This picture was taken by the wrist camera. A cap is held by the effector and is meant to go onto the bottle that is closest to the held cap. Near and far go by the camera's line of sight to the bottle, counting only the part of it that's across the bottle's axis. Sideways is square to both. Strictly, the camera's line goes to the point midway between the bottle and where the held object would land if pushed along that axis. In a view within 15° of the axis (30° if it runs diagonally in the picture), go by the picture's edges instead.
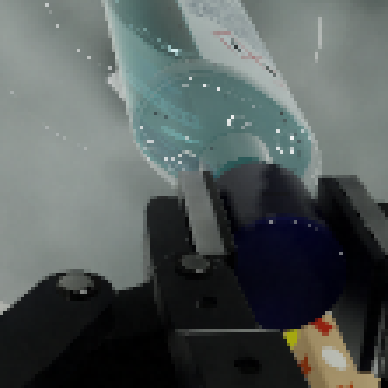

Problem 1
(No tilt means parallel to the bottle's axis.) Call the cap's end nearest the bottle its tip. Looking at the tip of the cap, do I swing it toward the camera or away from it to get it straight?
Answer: Toward
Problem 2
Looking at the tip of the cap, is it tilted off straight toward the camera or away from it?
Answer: Away
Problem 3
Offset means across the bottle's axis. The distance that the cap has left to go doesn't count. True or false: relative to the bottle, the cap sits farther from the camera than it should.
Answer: True
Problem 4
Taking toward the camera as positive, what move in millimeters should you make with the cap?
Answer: 4 mm
